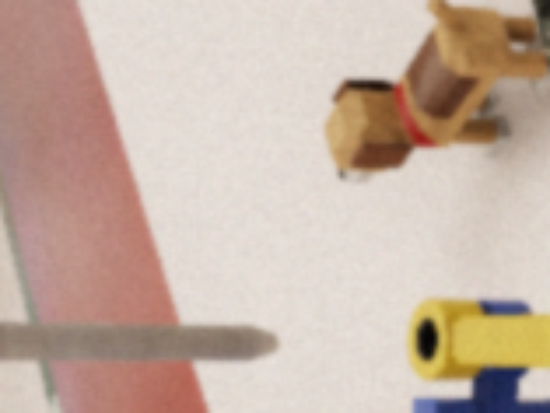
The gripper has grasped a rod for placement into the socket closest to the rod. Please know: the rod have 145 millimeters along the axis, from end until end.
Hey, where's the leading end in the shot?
[272, 343]

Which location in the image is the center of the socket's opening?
[426, 339]

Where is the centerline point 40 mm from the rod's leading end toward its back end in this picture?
[70, 342]

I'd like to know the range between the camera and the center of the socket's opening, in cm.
26.5 cm

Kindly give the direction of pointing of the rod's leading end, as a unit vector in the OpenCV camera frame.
[0.86, -0.06, 0.51]

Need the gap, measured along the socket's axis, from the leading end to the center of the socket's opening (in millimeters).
24.7 mm

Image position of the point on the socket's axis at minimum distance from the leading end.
[294, 340]

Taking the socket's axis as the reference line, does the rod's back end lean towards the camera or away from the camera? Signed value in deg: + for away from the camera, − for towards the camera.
-13

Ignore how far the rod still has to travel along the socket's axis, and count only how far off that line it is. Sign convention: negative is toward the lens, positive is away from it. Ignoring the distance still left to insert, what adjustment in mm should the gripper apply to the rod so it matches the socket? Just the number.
-8.9

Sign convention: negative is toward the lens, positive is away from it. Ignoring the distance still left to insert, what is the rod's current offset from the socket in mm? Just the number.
8.9
